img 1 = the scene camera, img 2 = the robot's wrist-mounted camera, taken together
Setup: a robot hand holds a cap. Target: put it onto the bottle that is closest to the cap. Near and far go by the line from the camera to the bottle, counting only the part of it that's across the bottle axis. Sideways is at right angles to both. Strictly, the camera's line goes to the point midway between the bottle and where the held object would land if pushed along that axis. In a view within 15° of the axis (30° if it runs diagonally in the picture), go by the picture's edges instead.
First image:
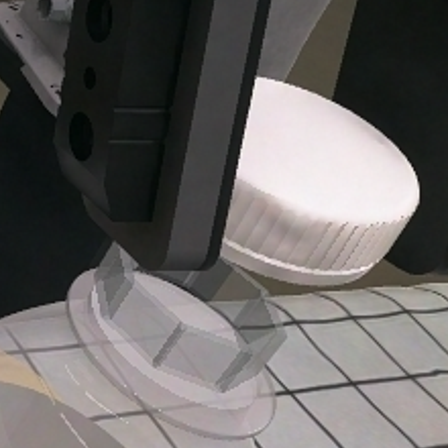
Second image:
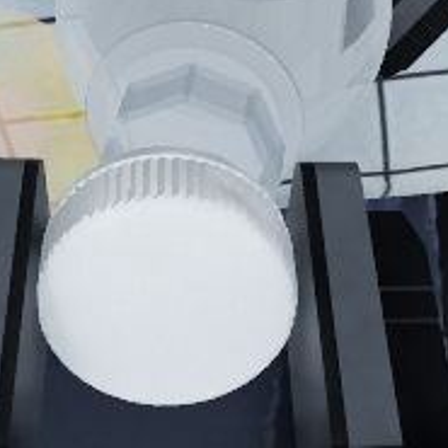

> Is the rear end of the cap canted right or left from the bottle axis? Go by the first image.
left
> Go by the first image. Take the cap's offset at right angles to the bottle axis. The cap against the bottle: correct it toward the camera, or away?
toward the camera
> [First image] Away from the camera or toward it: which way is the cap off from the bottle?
away
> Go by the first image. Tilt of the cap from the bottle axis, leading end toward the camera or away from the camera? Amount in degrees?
away, 9°
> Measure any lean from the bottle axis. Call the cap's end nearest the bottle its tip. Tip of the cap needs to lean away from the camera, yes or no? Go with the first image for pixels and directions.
No
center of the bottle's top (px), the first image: [198, 285]
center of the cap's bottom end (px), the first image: [253, 201]
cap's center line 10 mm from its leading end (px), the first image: [285, 148]
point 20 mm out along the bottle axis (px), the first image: [270, 182]
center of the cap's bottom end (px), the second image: [167, 251]
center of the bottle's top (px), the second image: [188, 174]
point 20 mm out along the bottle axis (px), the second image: [164, 268]
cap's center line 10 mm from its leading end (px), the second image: [167, 301]
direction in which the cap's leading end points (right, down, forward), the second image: [-0.03, -0.56, 0.83]
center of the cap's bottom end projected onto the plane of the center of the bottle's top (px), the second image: [185, 178]
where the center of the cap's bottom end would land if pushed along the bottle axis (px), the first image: [197, 282]
